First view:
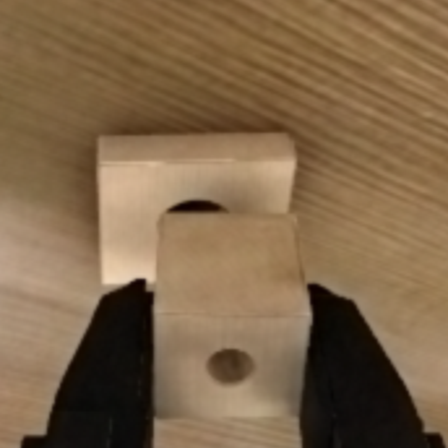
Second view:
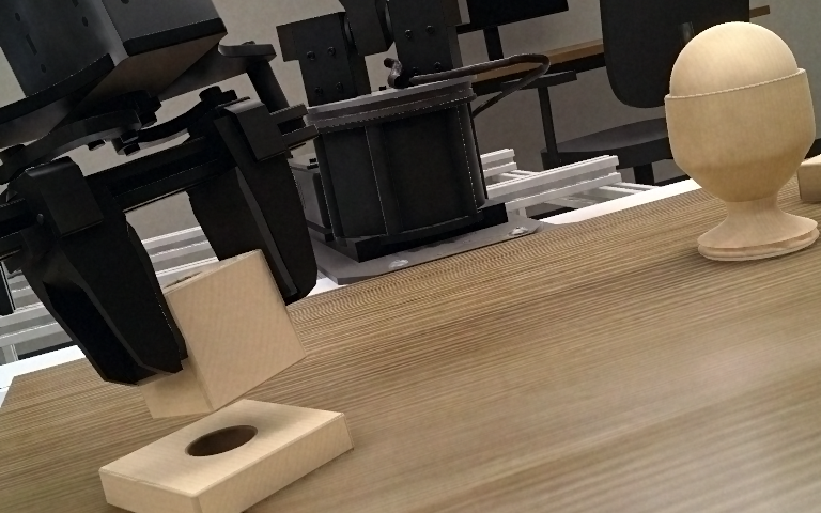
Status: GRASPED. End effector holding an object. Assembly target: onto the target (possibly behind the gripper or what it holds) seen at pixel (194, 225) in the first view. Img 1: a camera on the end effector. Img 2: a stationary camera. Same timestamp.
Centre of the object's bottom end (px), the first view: [225, 262]
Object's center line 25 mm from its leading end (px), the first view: [229, 350]
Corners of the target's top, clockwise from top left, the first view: [95, 163], [298, 158], [279, 278], [100, 286]
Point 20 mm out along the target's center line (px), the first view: [200, 296]
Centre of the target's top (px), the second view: [221, 440]
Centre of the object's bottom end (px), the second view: [230, 388]
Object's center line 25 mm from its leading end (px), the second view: [190, 296]
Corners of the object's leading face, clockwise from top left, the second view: [151, 420], [244, 366], [310, 355], [214, 413]
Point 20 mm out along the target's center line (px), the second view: [200, 364]
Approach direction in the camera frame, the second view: [0.21, 0.96, 0.19]
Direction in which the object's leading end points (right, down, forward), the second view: [0.38, 0.92, 0.13]
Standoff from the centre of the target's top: 11.2 mm
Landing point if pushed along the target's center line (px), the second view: [241, 429]
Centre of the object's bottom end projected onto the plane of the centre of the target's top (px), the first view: [221, 224]
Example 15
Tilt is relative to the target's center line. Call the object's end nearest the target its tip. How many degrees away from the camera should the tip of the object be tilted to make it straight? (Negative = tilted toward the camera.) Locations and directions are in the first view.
-9°
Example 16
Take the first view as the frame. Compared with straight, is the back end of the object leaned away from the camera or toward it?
Toward the camera
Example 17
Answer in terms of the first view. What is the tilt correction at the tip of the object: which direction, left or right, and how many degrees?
Left, 4°
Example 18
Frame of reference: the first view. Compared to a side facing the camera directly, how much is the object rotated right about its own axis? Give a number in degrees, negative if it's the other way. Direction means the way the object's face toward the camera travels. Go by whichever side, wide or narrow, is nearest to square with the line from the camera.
4
